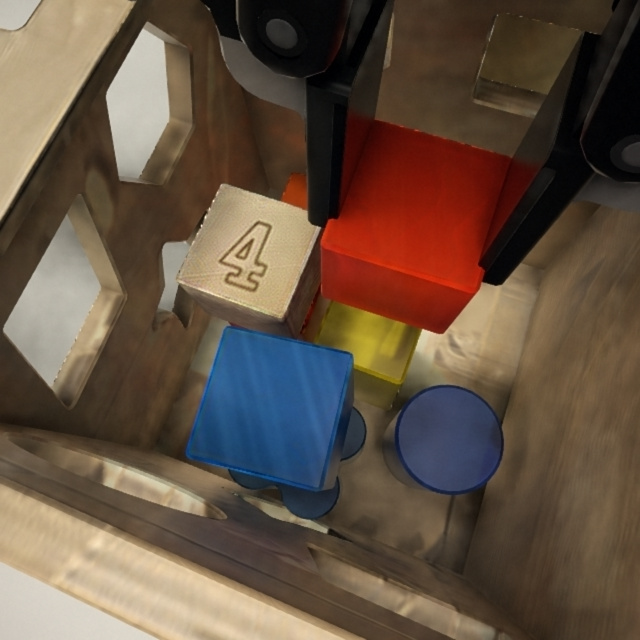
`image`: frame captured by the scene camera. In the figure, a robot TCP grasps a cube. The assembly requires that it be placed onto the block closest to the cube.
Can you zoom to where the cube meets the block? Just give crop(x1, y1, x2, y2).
crop(230, 170, 530, 470)
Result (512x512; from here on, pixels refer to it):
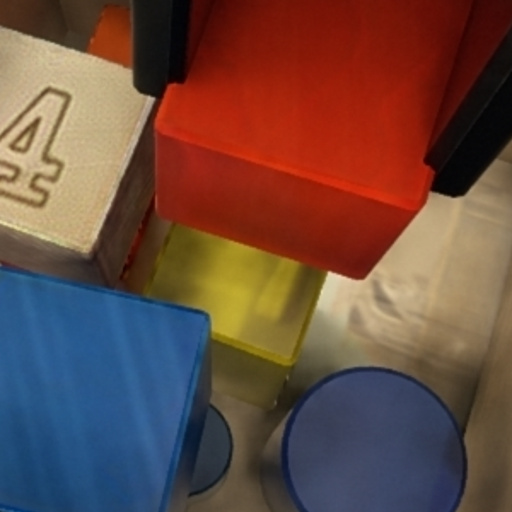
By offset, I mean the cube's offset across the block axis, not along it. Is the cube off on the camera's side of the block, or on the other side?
the other side
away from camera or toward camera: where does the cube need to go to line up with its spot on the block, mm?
toward camera, 5.1 mm
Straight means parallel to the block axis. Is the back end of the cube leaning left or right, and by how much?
Right, 3.2°
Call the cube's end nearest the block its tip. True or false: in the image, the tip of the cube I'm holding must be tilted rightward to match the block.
True
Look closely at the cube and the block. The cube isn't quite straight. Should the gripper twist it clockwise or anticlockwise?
clockwise
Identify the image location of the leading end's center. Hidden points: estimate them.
(288, 154)
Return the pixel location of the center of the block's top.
(242, 261)
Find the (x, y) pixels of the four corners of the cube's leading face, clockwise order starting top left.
(218, 35), (418, 94), (364, 285), (152, 217)
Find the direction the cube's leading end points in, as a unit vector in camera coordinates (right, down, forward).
[0.01, 0.30, 0.96]
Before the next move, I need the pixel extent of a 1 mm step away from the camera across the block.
5.6
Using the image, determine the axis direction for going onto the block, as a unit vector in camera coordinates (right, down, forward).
[0.06, 0.30, 0.95]
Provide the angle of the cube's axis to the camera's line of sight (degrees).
24.9°
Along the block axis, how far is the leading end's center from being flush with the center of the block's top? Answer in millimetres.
34.7 mm
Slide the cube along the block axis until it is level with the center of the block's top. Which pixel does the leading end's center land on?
(272, 237)
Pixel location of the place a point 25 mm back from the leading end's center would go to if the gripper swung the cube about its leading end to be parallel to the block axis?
(307, 60)
